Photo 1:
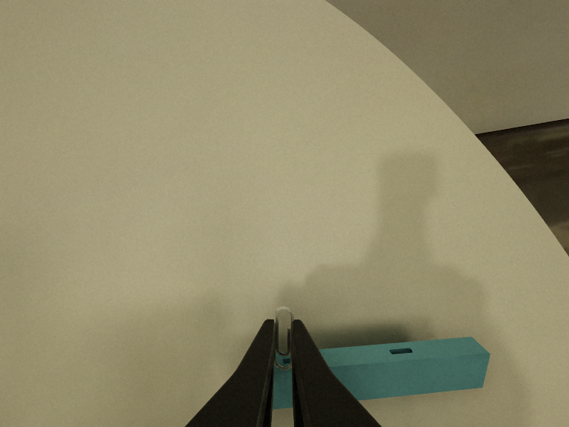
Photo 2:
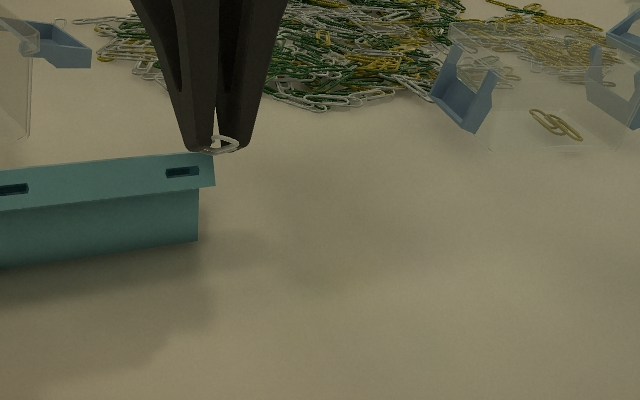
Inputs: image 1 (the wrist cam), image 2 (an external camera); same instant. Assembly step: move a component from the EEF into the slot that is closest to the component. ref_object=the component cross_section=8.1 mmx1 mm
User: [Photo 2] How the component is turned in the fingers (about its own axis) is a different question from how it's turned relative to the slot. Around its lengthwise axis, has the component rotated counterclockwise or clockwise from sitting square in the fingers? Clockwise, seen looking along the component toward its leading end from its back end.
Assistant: Clockwise

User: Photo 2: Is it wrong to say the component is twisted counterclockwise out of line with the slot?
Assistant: Yes

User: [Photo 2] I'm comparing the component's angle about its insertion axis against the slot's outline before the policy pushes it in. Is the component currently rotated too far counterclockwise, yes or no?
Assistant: No.

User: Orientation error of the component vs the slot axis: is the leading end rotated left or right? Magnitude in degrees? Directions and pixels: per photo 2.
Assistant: 0.3° right

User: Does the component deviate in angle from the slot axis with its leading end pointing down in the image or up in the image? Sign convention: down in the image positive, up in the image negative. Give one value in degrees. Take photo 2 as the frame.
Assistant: 5.0

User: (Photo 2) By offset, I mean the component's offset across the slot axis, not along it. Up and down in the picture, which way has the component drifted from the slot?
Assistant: Up

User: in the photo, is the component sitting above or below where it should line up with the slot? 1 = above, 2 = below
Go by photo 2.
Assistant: 1

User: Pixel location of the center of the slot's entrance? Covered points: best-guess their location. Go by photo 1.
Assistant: [294, 360]

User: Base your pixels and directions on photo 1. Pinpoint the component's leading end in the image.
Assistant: [282, 369]

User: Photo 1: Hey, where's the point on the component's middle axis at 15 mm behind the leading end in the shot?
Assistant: [282, 338]

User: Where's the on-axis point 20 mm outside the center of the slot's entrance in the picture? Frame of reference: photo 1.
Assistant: [295, 317]

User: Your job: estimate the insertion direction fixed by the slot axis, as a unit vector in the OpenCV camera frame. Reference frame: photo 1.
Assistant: [0.00, 0.96, 0.27]

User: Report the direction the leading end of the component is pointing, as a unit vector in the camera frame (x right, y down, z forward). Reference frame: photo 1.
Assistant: [-0.01, 0.93, 0.35]

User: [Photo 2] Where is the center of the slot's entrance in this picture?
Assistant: [182, 172]

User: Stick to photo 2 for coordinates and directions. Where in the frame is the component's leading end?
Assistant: [200, 150]

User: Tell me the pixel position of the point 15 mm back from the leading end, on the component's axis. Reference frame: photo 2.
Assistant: [215, 145]

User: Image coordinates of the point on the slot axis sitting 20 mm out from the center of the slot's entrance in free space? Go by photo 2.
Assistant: [202, 174]

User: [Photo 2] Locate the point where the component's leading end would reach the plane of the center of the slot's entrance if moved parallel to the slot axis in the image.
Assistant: [199, 150]

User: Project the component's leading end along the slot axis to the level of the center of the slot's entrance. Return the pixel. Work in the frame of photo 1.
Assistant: [282, 372]

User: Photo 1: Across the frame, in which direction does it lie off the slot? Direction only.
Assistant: left

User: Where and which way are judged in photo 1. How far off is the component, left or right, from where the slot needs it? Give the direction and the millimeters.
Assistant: 5 mm left
